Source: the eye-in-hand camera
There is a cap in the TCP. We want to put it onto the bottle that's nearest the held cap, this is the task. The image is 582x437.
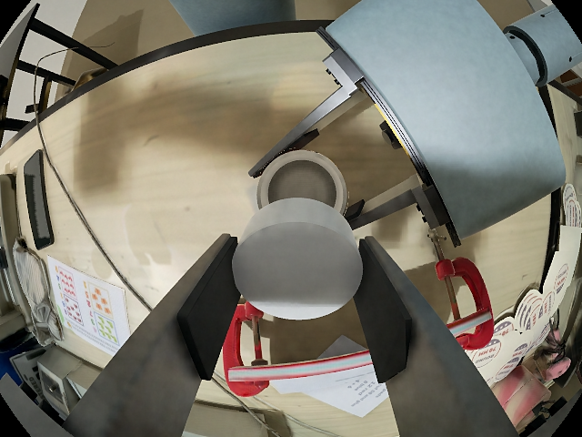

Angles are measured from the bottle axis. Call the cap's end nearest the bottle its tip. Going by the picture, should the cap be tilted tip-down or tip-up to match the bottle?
tip-down
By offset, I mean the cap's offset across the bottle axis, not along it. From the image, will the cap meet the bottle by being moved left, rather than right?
No
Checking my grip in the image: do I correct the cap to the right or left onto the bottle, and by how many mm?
Right, 2 mm
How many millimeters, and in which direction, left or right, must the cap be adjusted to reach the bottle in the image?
2 mm, right
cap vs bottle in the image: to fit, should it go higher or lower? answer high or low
high
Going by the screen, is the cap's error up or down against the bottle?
The error is down on the screen.
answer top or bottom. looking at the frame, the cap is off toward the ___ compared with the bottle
bottom
